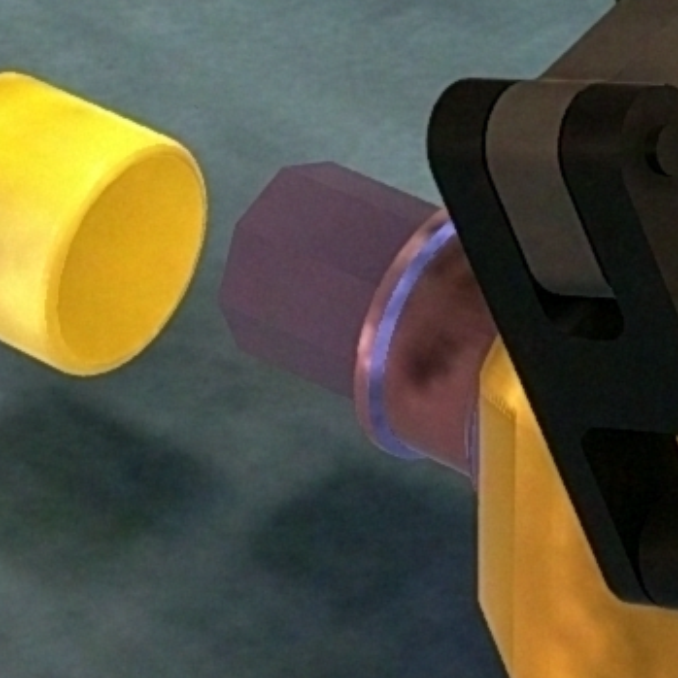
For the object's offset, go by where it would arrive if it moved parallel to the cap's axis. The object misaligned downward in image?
No

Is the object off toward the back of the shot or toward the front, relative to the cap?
Toward the back
